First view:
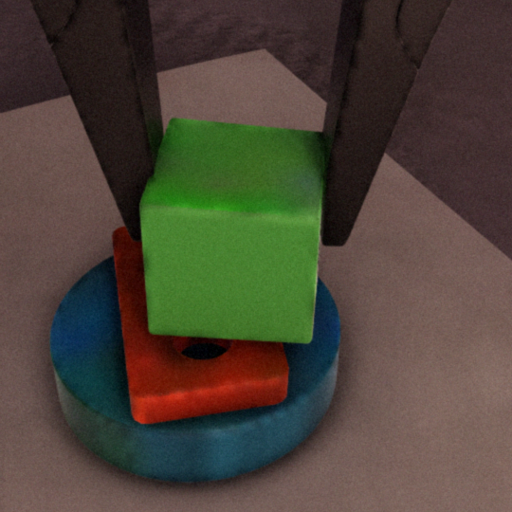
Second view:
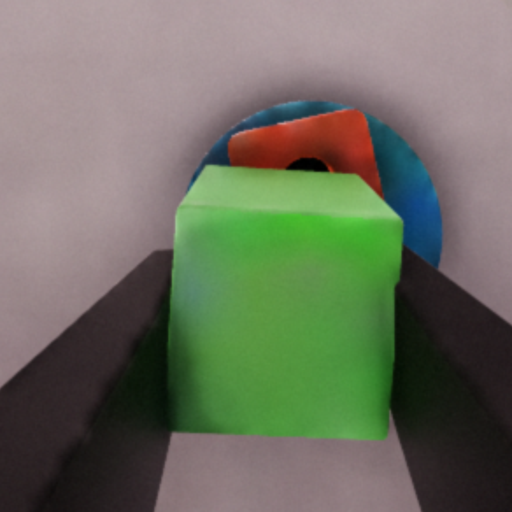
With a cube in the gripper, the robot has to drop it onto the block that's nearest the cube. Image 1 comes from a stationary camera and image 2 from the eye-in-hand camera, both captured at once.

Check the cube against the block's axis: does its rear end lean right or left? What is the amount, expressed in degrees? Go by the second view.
1 deg left
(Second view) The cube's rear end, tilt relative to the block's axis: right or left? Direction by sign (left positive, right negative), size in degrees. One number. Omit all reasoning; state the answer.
1
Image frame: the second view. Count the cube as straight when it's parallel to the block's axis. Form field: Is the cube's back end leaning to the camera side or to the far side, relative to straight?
The back end leans 4° to the far side.
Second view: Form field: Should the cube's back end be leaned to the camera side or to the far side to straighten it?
The back end should be leaned 4° to the camera side.
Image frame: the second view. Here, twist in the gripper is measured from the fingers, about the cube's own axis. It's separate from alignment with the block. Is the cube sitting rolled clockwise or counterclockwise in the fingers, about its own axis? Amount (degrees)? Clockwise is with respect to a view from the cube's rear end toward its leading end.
5 deg clockwise
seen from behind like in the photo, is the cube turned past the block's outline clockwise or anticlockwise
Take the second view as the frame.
clockwise
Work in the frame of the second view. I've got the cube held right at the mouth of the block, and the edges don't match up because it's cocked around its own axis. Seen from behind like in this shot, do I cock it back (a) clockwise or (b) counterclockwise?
b
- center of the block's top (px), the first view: (196, 296)
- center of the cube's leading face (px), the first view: (240, 290)
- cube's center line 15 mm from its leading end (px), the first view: (240, 223)
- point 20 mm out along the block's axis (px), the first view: (191, 210)
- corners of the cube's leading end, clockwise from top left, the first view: (175, 240), (319, 251), (311, 346), (147, 336)
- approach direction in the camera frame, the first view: [-0.17, 0.74, 0.65]
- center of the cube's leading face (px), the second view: (277, 245)
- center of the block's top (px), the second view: (320, 240)
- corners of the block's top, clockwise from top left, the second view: (223, 135), (364, 105), (417, 346), (273, 381)
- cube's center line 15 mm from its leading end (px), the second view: (280, 282)
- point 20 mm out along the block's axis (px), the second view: (338, 280)
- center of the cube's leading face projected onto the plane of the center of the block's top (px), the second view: (277, 243)
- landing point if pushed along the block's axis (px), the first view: (240, 295)
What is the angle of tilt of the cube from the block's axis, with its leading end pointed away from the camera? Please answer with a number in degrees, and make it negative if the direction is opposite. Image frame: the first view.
-4
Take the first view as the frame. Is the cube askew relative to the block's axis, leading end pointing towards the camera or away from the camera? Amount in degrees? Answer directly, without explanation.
4 deg towards
